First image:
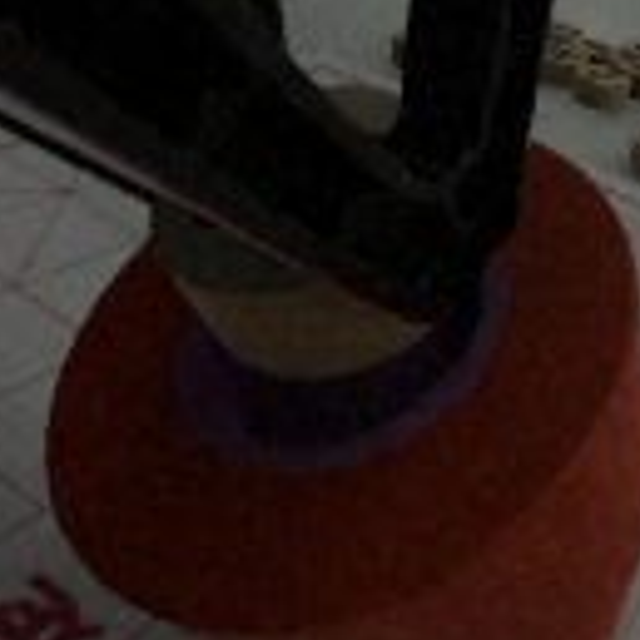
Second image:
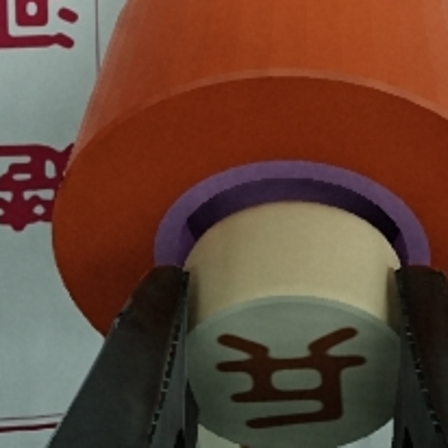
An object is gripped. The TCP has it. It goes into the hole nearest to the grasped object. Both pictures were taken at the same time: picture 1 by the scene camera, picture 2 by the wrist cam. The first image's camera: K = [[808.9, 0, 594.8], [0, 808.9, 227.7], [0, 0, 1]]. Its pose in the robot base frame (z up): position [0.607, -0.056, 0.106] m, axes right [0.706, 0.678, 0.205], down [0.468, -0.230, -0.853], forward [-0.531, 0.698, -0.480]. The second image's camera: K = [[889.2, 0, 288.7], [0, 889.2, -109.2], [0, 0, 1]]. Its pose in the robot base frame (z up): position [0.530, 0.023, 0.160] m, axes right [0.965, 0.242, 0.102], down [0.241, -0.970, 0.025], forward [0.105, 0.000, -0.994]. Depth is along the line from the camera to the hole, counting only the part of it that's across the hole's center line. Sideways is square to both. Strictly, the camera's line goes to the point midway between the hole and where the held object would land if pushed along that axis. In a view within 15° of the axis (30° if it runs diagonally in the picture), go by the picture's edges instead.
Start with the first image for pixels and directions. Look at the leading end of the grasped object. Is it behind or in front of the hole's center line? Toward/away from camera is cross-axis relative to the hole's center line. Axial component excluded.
Behind
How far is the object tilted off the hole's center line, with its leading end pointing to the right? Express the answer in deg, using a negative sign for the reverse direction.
-2
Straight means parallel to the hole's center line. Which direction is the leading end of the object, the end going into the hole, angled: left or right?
left
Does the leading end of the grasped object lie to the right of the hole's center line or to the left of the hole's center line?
Right
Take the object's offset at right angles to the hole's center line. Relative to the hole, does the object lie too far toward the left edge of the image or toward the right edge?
It lies too far toward the right edge.
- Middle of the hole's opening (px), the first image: [343, 312]
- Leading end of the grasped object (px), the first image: [347, 269]
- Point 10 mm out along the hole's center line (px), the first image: [301, 246]
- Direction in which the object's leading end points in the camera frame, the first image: [0.10, 0.66, 0.74]
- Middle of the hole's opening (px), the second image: [291, 262]
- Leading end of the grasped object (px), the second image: [292, 277]
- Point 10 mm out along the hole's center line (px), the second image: [288, 339]
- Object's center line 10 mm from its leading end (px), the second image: [292, 358]
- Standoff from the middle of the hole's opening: 4 mm
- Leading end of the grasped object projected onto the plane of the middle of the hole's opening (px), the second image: [293, 247]
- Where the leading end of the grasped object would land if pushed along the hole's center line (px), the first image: [362, 294]
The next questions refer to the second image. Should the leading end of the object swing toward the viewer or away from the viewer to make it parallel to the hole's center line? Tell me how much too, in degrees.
Toward, 1°
